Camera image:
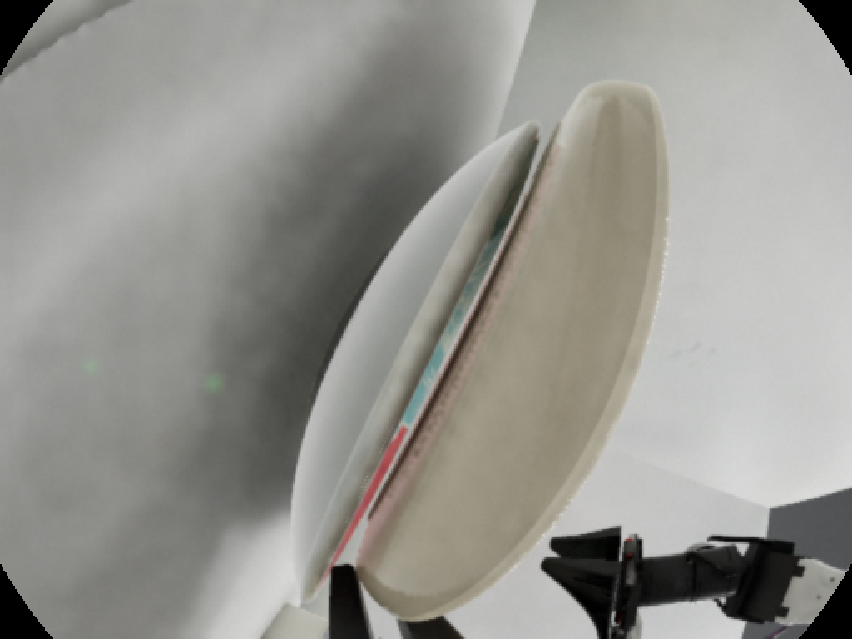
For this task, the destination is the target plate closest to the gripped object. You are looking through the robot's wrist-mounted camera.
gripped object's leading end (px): (465, 322)
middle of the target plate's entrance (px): (436, 368)
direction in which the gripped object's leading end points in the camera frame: [-0.89, -0.43, 0.11]
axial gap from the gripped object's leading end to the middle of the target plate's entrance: 2.9 mm
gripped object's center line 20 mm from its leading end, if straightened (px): (509, 343)
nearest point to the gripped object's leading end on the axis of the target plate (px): (442, 371)
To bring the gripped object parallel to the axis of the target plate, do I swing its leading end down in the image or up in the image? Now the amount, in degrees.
0°
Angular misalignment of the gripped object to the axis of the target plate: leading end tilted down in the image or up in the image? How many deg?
0°
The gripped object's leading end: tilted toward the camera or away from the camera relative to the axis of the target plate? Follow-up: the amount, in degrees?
0°
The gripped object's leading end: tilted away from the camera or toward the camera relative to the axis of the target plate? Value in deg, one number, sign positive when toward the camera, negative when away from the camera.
0
